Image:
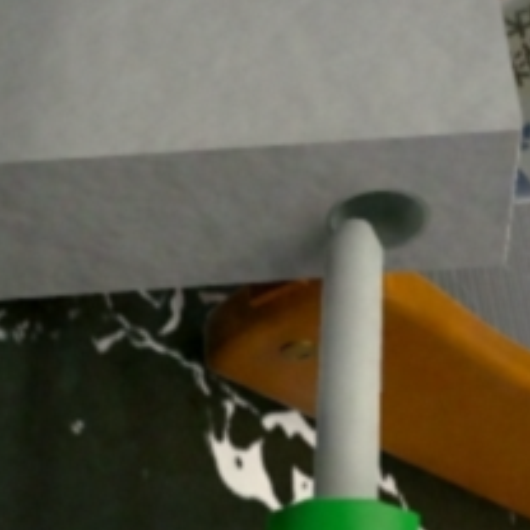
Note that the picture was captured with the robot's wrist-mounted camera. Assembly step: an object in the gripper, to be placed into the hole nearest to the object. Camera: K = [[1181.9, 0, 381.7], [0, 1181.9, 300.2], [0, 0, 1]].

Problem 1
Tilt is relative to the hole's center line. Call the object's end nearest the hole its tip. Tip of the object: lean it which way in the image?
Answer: Left
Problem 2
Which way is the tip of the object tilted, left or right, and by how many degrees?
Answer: Right, 5 degrees
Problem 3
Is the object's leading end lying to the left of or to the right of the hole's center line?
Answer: left
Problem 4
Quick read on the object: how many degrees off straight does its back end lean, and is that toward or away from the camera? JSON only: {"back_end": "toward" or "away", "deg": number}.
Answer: {"back_end": "away", "deg": 5}
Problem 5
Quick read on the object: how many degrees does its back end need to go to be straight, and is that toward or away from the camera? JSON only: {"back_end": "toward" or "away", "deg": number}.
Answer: {"back_end": "toward", "deg": 5}
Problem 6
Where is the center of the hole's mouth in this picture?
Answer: (378, 220)
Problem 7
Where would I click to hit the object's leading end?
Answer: (354, 226)
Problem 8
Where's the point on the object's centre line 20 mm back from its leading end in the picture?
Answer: (350, 355)
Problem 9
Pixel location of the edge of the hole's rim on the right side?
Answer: (424, 216)
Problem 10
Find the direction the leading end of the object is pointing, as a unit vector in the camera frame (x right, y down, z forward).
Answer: [0.02, -0.88, 0.48]
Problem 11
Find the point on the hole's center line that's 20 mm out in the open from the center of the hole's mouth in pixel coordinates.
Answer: (389, 342)
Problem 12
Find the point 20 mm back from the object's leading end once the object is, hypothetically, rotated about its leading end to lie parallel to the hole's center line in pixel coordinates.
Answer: (364, 348)
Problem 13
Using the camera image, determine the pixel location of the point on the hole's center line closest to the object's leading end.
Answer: (378, 223)
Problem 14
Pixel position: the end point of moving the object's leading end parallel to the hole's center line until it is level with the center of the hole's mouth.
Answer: (354, 222)
